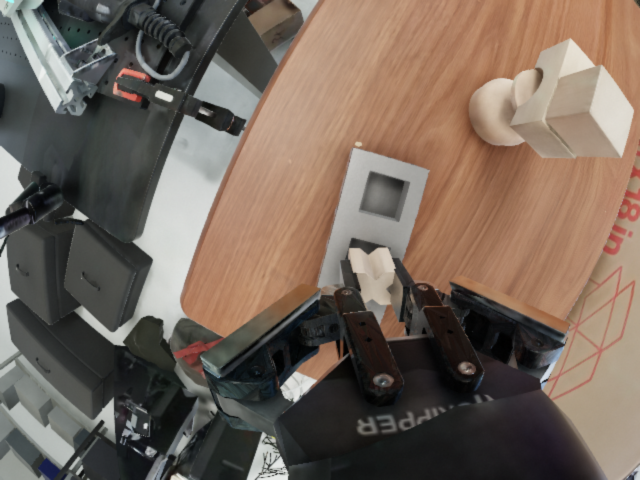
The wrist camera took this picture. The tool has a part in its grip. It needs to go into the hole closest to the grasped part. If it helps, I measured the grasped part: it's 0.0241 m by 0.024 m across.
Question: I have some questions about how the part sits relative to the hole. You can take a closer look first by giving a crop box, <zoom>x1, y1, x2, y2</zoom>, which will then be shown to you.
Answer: <zoom>330, 210, 440, 320</zoom>
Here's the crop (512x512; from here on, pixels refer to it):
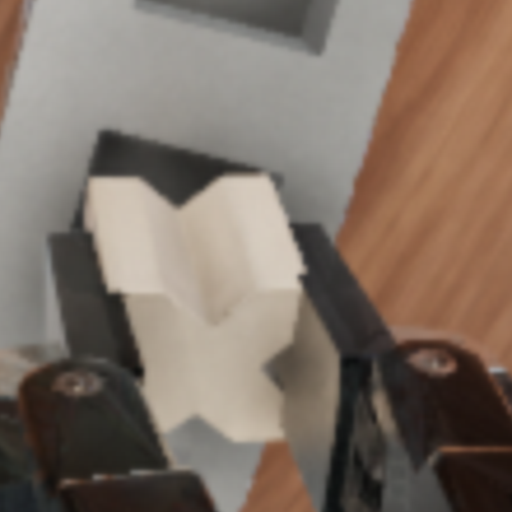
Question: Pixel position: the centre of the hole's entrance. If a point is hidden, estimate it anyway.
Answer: [166, 242]
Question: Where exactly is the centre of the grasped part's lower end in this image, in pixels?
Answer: [172, 251]
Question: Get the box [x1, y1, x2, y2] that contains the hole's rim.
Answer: [48, 127, 285, 350]
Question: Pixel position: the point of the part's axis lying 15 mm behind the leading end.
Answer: [189, 321]
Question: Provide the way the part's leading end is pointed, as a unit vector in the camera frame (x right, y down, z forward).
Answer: [-0.01, -0.50, 0.87]
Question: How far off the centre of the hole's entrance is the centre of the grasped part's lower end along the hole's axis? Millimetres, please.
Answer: 5.4 mm
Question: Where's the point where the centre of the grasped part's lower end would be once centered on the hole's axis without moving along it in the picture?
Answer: [170, 254]
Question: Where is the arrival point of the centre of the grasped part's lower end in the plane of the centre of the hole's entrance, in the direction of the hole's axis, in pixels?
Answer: [168, 239]
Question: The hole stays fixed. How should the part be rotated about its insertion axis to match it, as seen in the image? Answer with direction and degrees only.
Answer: clockwise 14 degrees
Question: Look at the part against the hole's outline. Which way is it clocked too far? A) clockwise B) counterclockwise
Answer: B
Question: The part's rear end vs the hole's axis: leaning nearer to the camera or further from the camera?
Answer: Further
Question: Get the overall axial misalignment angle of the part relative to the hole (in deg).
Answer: 17
